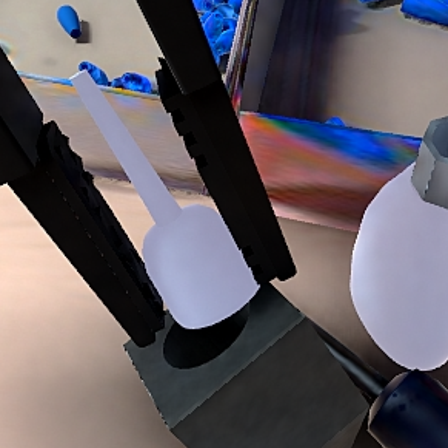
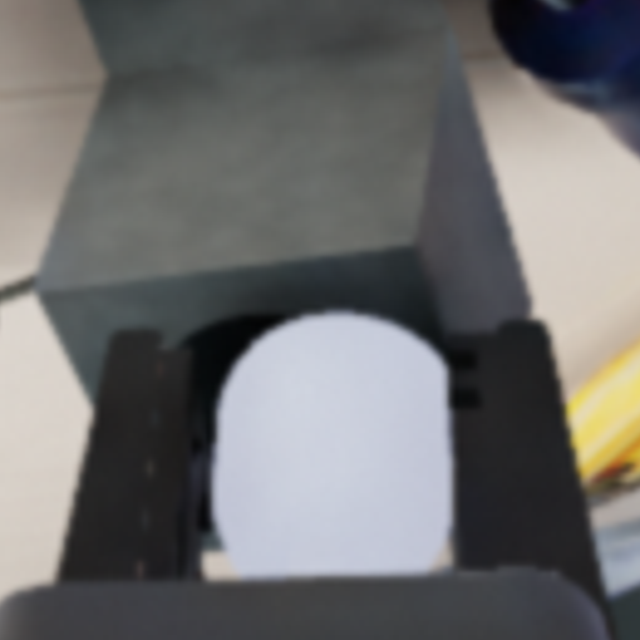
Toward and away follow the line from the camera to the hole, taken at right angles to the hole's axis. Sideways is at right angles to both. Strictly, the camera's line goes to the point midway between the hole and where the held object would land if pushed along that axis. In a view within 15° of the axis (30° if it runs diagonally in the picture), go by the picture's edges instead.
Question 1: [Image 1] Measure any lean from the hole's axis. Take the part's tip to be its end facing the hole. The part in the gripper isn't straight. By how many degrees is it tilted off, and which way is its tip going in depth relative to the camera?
7°, tip toward the camera

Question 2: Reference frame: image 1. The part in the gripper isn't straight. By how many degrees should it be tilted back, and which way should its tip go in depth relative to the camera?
7°, tip away from the camera

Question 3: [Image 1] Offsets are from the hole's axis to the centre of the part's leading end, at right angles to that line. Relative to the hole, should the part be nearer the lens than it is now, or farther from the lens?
Nearer

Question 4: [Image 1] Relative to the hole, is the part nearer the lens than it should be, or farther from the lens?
Farther

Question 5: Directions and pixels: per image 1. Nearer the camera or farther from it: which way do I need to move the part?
Nearer the camera.

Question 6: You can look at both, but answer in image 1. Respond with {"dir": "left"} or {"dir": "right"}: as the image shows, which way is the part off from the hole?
{"dir": "right"}

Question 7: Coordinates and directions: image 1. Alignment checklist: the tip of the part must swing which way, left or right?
right

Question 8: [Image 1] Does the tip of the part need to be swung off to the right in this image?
Yes.
